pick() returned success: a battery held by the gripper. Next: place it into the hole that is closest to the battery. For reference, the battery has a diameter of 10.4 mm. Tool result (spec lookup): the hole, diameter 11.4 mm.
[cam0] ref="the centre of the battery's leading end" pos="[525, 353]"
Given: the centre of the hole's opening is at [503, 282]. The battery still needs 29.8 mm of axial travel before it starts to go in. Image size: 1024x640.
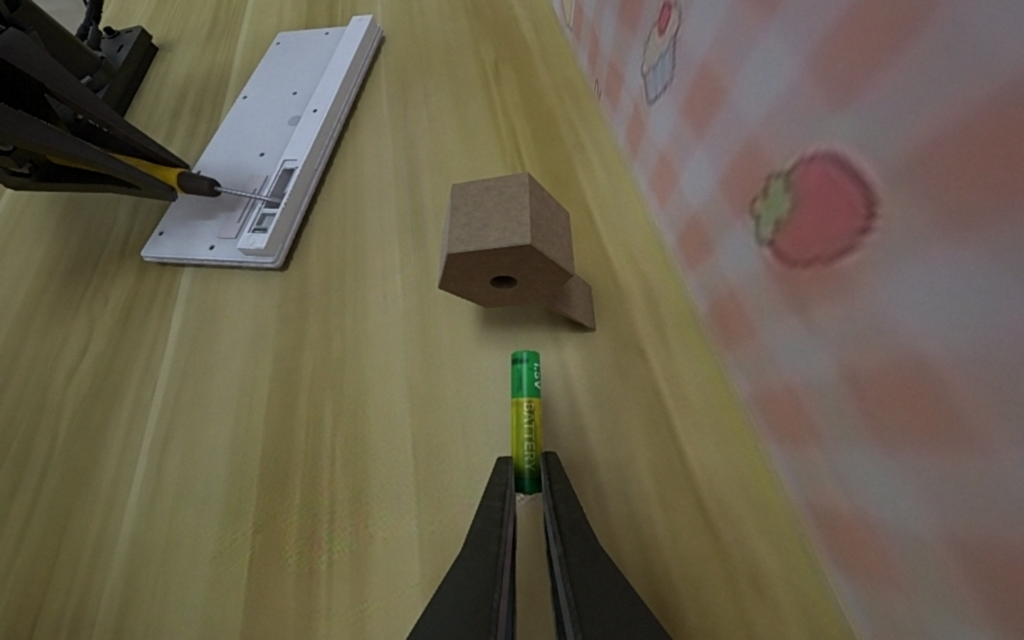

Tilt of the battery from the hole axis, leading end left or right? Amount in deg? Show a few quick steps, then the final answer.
Leading end at [525, 353]
30 mm back along its center line: [527, 443]
If it were straight, that would be at [527, 443]
The difference has a component of 0.5 px left
At about 3.09 px/mm, that's 0.5 / 3.09 = 0.2 mm
Its tail end leans asin(0.2 / 30) = 0° that way
Answer: 0 degrees
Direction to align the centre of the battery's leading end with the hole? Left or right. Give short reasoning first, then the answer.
Leading end at [525, 353], hole at [503, 282]
Gap along the axis ≈ 29.8 mm
Pushed straight in, it lands at [523, 279]
Its miss has a component of 19.9 px right
Scale that way ≈ 2.52 px/mm
Offset = 19.9 / 2.52 = 7.9 mm
Answer: Left
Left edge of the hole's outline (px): [489, 282]
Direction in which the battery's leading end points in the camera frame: [0.00, -0.94, 0.34]
